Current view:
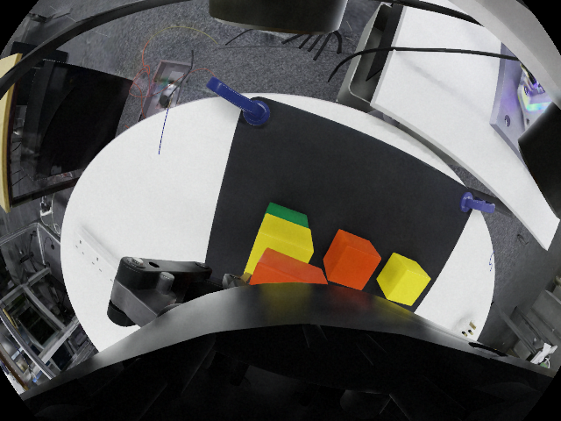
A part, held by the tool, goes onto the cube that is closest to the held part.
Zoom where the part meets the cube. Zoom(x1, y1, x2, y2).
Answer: zoom(160, 170, 330, 340)
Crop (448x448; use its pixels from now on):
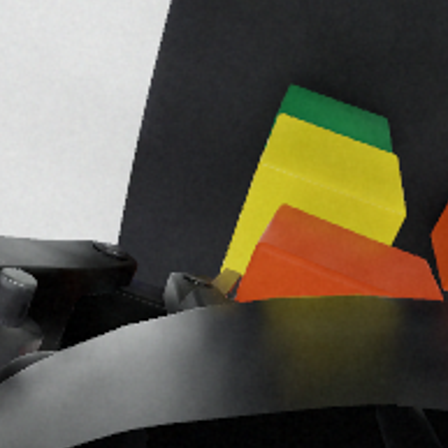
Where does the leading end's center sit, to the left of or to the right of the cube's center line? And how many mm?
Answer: 7.3 mm right
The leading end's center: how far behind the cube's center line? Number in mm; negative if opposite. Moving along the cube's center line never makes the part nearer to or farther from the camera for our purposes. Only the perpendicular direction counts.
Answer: 10.6
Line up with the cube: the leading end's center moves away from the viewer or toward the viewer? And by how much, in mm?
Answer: 10.6 mm toward
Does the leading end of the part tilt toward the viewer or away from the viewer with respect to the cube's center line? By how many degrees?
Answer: 15° away
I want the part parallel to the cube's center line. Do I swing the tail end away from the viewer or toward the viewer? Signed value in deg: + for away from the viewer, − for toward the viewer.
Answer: 15
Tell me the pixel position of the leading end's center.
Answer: (325, 299)
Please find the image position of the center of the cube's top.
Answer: (308, 251)
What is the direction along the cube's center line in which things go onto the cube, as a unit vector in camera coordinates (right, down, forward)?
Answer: [0.06, -0.29, 0.95]
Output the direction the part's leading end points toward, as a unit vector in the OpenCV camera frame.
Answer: [0.06, -0.03, 1.00]
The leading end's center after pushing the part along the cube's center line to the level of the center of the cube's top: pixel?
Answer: (327, 279)
